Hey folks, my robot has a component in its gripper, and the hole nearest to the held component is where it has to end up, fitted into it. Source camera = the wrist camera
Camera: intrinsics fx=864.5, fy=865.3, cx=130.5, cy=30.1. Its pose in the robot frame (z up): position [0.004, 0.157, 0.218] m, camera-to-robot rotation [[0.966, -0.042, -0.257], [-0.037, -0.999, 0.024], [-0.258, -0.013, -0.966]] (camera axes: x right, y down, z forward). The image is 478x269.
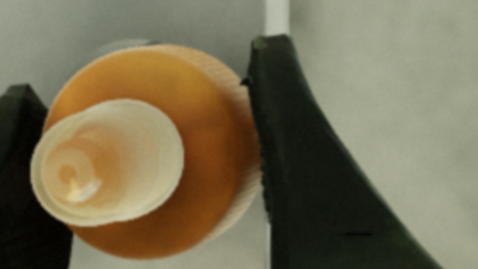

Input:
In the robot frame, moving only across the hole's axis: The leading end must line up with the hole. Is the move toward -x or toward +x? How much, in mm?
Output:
-x, 12.2 mm

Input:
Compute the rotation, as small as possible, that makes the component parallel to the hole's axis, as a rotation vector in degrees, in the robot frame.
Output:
[5, 1, 0]

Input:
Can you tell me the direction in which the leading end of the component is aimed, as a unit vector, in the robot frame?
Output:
[0.01, -0.09, -1.00]
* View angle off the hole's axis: 16 deg
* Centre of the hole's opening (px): (134, 124)
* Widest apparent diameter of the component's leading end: 204 px
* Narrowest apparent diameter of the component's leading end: 195 px
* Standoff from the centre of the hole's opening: 27.2 mm
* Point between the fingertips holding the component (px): (154, 101)
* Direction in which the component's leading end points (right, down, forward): [0.27, 0.10, 0.96]
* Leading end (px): (165, 145)

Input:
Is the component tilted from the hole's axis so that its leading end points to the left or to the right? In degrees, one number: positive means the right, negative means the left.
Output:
1

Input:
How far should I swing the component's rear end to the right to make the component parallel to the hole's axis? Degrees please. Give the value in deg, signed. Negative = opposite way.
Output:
1

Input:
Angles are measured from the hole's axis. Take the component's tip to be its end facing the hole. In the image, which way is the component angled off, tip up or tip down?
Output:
Tip down

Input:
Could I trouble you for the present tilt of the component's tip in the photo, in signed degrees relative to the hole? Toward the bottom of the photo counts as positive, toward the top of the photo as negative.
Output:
+5°
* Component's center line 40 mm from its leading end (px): (87, 155)
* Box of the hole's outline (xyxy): [54, 39, 219, 210]
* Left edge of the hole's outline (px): (54, 122)
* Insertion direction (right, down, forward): [0.26, 0.01, 0.97]
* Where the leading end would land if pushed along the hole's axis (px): (196, 129)

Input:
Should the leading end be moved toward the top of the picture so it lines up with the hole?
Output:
Yes

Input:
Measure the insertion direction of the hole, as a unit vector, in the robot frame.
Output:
[0.00, 0.00, -1.00]
